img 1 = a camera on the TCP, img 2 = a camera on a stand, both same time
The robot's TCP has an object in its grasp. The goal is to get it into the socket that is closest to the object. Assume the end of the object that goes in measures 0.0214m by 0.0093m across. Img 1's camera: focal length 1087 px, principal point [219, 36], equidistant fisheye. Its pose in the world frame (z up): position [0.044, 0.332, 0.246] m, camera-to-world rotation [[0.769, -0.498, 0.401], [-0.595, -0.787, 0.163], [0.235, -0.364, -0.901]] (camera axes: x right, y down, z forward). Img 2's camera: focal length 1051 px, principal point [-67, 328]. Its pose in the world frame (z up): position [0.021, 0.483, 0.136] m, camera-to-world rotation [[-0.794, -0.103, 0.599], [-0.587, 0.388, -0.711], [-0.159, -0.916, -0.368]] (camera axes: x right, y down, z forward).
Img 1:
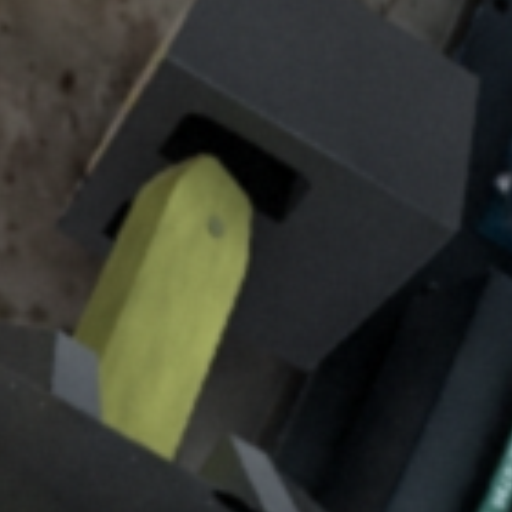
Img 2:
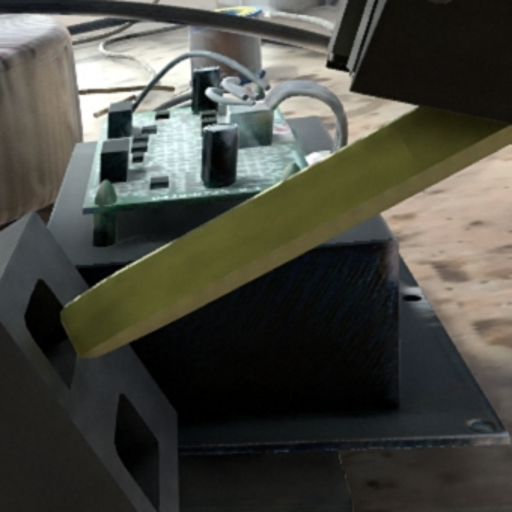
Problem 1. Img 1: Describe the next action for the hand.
Swing the object's rear end 3 deg towards the camera, pivoting on its leading end. Twist it 25 deg counterclockwise, as seen from its rear end. Shift the object 2.5 mm right and 2.2 mm towards the camera. Then slide it straight in.
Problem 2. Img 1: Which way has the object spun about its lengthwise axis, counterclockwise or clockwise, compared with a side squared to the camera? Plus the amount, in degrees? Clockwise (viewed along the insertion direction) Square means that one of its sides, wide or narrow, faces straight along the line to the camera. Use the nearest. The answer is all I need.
36 deg clockwise
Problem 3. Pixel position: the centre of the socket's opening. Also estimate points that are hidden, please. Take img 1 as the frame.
[236, 167]
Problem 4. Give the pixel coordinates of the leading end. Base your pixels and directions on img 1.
[215, 180]
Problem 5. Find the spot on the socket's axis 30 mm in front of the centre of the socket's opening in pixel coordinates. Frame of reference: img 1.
[187, 286]
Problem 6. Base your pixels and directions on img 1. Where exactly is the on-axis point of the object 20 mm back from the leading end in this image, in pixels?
[180, 262]
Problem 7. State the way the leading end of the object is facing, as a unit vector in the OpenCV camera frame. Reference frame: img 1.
[0.29, -0.57, 0.77]
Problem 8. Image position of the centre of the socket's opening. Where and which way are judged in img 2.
[53, 327]
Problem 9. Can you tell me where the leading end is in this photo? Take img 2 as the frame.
[75, 335]
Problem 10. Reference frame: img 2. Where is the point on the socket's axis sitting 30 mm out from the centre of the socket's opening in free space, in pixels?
[208, 234]
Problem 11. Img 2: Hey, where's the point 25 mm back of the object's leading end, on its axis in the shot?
[210, 264]
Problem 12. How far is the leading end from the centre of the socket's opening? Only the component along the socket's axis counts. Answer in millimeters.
2.9 mm
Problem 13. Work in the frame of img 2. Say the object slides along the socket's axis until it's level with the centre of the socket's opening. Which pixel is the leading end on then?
[61, 344]
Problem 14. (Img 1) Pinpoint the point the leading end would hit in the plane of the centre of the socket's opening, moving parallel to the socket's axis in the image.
[219, 170]
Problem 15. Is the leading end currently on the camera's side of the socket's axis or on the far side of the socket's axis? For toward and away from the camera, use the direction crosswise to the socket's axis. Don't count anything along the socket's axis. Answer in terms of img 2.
camera's side
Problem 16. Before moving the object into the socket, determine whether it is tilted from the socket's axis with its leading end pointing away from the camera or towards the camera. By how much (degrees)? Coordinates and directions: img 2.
1 deg towards
